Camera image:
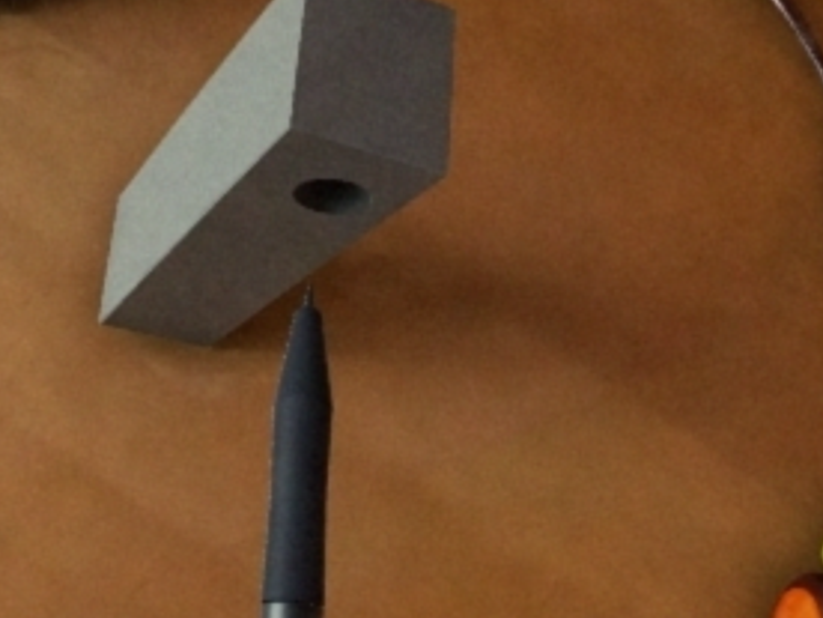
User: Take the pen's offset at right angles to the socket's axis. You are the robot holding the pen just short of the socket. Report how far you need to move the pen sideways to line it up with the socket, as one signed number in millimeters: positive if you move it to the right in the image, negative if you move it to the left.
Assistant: +2.2 mm

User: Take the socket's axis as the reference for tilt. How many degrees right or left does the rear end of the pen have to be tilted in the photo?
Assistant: 1.9° left.

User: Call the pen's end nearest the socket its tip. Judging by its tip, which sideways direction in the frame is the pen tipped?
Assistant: Left

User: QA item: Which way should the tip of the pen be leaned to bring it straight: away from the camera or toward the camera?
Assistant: The tip should be leaned 3.8° toward the camera.

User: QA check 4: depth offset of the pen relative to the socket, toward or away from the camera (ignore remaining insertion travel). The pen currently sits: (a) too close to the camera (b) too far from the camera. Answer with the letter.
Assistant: a

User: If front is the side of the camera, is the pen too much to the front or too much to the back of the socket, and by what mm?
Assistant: Too much to the front, 2.6 mm.
